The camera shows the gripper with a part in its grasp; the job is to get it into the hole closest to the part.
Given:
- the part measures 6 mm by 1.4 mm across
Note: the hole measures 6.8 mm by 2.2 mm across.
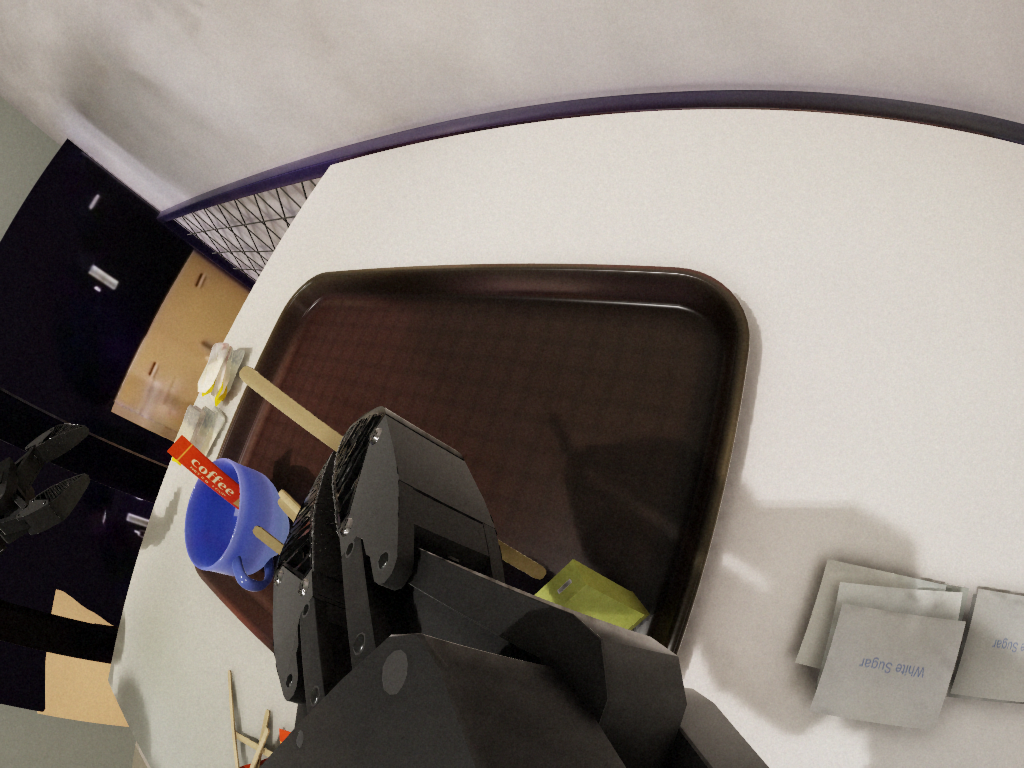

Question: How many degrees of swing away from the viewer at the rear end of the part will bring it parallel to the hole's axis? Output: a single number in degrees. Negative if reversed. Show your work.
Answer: If it were straight, the part would be seen about 51° from end-on
It's seen about 62° from end-on
Its rear end leans 62 - 51 = 11° away from the viewer, so its leading end points toward the viewer
=> -11
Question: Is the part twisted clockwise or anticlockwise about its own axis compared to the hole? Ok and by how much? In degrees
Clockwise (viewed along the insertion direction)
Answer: anticlockwise, 20°
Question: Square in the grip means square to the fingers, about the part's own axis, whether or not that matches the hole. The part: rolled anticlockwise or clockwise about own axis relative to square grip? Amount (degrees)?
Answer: anticlockwise, 16°
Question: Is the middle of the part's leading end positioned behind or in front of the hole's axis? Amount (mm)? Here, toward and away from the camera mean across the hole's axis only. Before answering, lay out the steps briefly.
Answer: Leading end at [544, 575], hole at [564, 586]
Gap along the axis ≈ 12.4 mm
Pushed straight in, it lands at [564, 586]
Its miss has a component of 0.1 px toward the viewer
Scale that way ≈ 1.56 px/mm
Offset = 0.1 / 1.56 = 0.1 mm
=> in front, 0.1 mm
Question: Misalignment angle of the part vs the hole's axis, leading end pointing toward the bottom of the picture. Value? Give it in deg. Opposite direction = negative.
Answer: 1
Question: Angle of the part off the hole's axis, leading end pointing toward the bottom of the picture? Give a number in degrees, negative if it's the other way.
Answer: 1
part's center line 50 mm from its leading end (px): [441, 512]
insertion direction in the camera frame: [0.72, 0.58, 0.39]
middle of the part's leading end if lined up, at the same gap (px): [544, 575]
